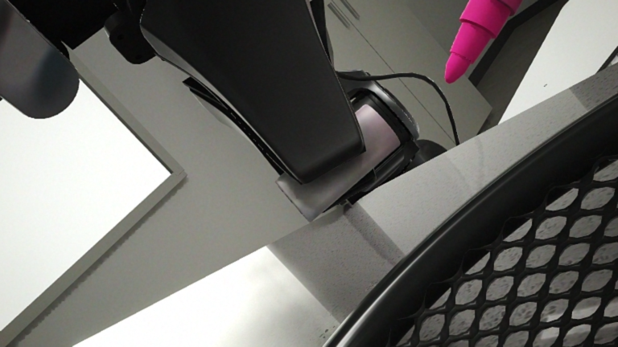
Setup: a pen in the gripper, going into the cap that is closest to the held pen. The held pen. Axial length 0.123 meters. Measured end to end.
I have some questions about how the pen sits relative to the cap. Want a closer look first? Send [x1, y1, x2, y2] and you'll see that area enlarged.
[310, 0, 540, 230]
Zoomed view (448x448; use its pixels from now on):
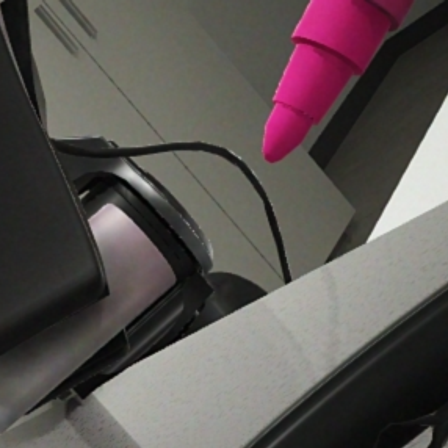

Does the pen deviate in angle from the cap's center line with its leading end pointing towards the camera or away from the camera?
Away

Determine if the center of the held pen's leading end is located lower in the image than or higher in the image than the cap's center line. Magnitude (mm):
Lower, 2.9 mm

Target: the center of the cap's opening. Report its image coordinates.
(140, 244)

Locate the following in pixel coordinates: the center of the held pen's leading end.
(268, 161)

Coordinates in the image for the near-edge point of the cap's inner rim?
(147, 238)

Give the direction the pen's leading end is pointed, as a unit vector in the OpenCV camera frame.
[-0.47, 0.88, 0.09]

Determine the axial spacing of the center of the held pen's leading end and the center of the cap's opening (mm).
22.3 mm

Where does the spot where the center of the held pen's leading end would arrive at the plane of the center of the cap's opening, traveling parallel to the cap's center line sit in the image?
(153, 259)

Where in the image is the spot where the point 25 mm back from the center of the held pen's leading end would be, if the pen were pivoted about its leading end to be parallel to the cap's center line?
(394, 53)

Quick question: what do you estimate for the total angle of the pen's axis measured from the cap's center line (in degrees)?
23°
